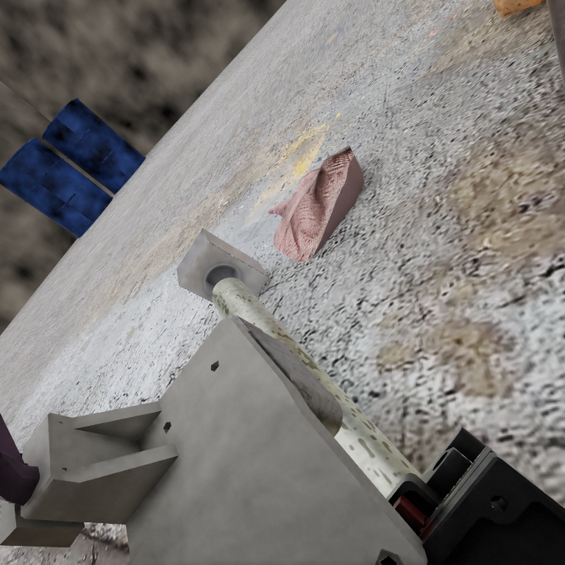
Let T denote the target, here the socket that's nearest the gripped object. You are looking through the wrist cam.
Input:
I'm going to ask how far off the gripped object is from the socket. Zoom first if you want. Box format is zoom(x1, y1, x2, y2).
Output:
zoom(170, 230, 270, 330)
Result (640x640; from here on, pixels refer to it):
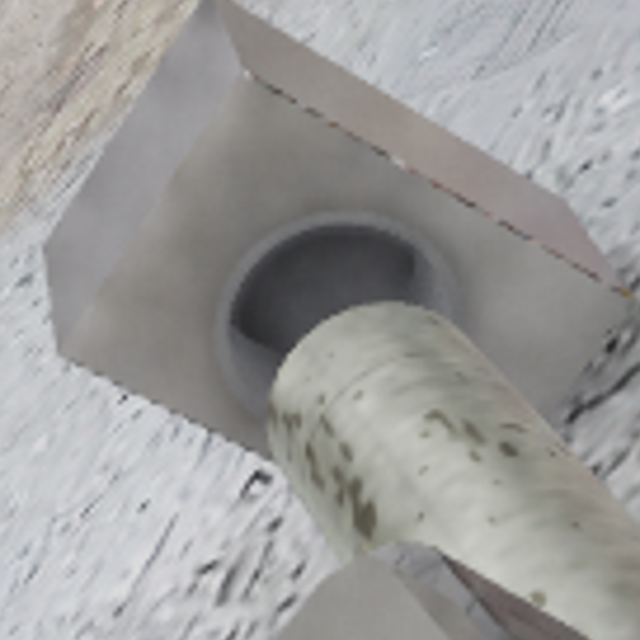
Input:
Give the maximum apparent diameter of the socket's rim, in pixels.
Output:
224
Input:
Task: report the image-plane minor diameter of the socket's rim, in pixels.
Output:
202
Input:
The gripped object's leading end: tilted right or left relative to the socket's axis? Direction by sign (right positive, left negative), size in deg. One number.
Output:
-7.0
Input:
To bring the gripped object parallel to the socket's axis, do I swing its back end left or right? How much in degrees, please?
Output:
7.0° left
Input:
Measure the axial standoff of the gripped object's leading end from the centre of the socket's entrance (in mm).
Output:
25.4
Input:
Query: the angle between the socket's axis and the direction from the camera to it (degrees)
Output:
23.9
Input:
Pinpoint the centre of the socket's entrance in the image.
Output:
(340, 328)
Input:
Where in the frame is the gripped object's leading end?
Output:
(378, 409)
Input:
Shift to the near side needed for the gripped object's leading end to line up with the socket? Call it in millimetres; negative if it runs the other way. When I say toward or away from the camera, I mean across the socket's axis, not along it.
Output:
3.4
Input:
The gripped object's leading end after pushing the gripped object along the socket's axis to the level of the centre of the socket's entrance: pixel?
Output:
(352, 344)
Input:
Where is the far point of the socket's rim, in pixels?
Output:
(378, 420)
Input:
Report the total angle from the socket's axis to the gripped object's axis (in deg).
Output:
7.0
